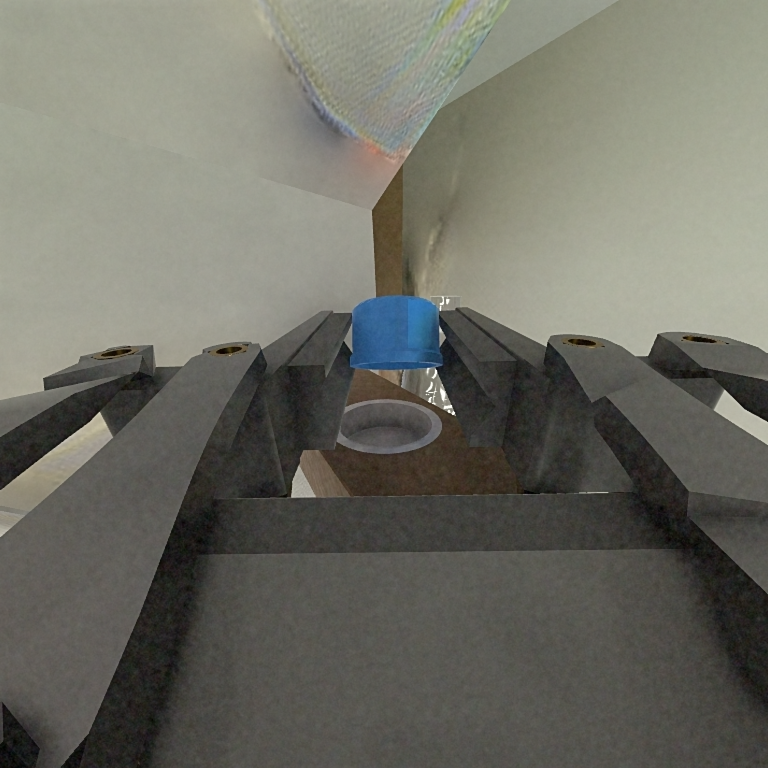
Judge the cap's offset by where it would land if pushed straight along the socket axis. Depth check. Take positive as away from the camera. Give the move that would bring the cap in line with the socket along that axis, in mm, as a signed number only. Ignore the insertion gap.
+4
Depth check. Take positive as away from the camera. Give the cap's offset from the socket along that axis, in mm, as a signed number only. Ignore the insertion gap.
-4
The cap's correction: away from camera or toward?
Away from the camera.
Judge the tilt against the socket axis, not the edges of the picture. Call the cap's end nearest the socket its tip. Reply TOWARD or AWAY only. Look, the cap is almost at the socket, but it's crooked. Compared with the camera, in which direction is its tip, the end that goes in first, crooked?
TOWARD
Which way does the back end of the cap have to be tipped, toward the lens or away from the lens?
Toward the lens
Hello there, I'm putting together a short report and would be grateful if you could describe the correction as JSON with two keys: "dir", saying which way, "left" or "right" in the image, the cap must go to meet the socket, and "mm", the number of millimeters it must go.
{"dir": "left", "mm": 4}
